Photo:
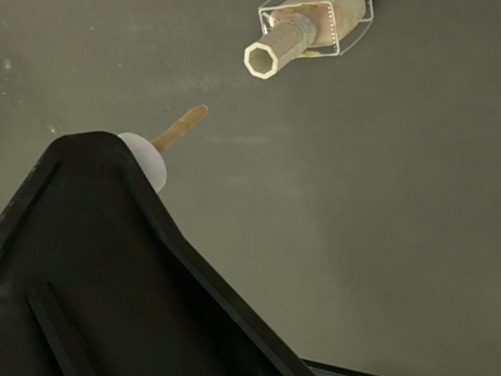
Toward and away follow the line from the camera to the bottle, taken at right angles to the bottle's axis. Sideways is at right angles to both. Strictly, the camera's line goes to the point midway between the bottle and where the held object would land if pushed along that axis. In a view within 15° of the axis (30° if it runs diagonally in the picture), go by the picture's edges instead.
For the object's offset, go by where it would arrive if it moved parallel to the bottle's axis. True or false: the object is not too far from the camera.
False
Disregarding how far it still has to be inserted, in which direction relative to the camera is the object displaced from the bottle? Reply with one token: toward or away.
away
